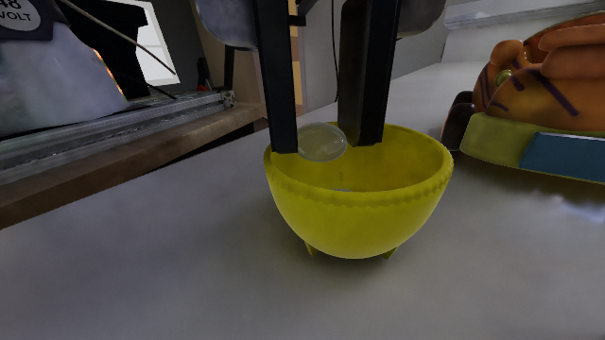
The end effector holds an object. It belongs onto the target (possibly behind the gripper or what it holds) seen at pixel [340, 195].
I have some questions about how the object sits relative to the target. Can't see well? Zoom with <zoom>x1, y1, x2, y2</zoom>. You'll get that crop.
<zoom>240, 110, 380, 250</zoom>
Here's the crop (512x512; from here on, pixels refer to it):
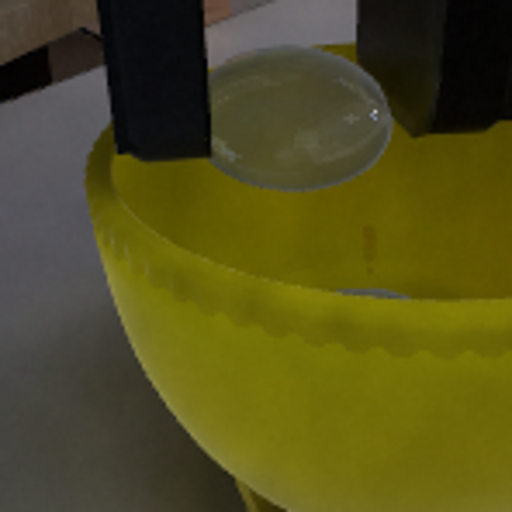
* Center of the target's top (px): (367, 313)
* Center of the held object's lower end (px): (287, 138)
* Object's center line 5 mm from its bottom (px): (289, 92)
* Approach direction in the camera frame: [0.07, 0.86, 0.50]
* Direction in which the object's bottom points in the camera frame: [0.02, 0.76, 0.64]
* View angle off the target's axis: 52°
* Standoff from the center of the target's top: 24.0 mm
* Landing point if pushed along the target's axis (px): (293, 333)
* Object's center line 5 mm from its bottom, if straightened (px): (285, 88)
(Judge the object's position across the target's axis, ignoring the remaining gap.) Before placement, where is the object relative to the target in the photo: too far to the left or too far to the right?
It's too far to the left.
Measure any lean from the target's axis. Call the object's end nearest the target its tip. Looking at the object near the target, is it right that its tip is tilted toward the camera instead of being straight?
No
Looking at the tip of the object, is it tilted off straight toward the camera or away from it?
Away
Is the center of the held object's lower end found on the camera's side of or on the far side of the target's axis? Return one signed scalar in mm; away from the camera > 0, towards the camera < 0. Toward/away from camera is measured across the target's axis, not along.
-3.9
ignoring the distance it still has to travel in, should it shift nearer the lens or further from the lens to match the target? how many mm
further from the lens, 3.9 mm
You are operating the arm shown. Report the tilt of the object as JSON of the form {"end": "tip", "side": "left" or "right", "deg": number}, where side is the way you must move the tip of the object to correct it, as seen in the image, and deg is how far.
{"end": "tip", "side": "right", "deg": 4}
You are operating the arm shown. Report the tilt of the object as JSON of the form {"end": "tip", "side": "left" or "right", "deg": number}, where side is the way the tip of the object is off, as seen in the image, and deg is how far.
{"end": "tip", "side": "left", "deg": 4}
